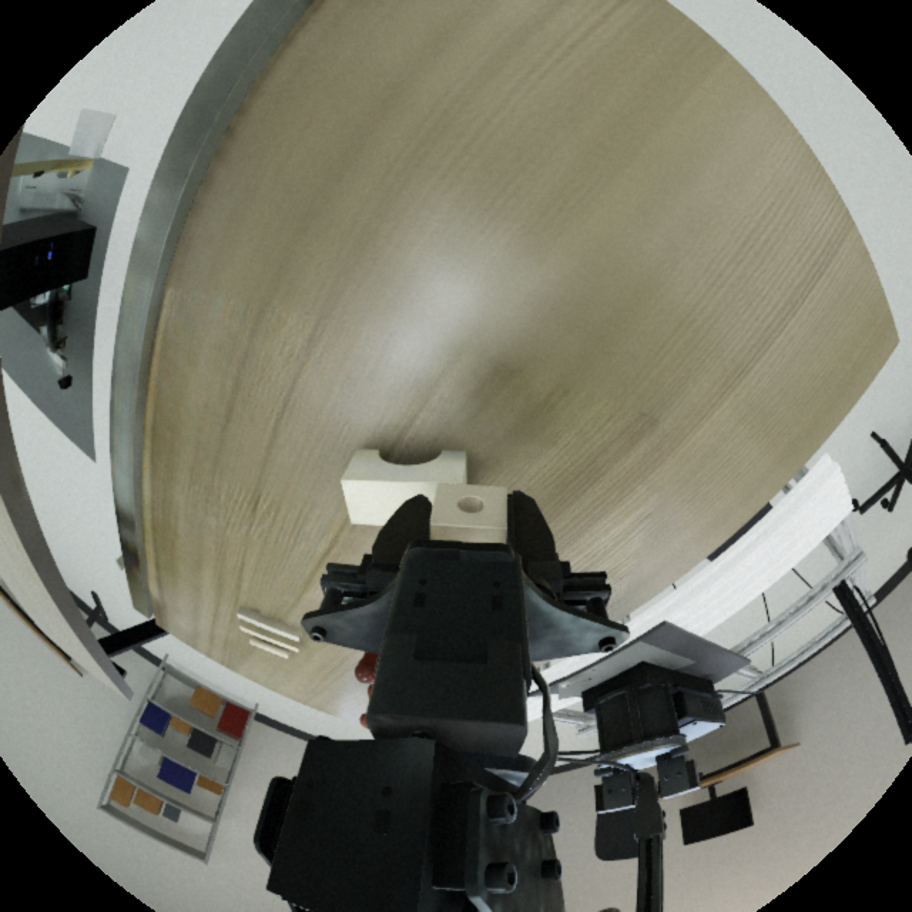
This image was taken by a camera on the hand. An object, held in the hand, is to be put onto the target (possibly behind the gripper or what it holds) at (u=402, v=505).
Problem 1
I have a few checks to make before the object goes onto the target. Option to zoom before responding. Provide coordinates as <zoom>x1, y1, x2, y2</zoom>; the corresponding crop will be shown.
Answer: <zoom>210, 300, 710, 800</zoom>
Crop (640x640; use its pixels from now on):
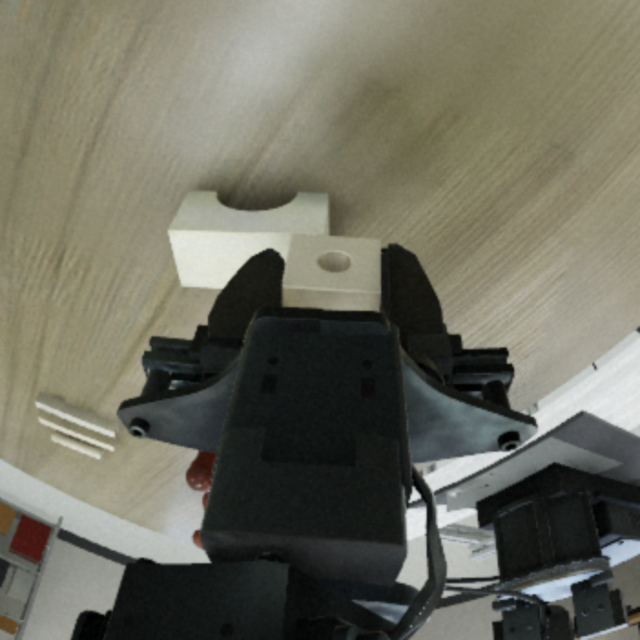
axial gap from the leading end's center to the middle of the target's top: 11.2 mm

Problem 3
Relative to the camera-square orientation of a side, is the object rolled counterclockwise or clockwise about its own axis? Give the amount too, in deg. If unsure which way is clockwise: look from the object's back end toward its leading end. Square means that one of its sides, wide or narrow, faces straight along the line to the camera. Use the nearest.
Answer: 0°
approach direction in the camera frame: [0.07, -0.53, 0.84]
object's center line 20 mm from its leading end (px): [331, 306]

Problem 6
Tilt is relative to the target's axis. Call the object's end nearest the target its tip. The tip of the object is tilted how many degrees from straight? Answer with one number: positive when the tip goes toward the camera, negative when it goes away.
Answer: -3°

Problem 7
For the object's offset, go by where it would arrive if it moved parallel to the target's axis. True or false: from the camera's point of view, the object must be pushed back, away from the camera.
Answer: True
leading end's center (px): [333, 268]
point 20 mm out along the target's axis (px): [237, 298]
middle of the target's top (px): [247, 263]
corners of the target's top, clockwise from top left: [167, 229], [325, 234], [325, 293], [181, 286]

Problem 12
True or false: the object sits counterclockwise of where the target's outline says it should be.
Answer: False.

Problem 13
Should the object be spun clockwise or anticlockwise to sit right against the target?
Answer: anticlockwise
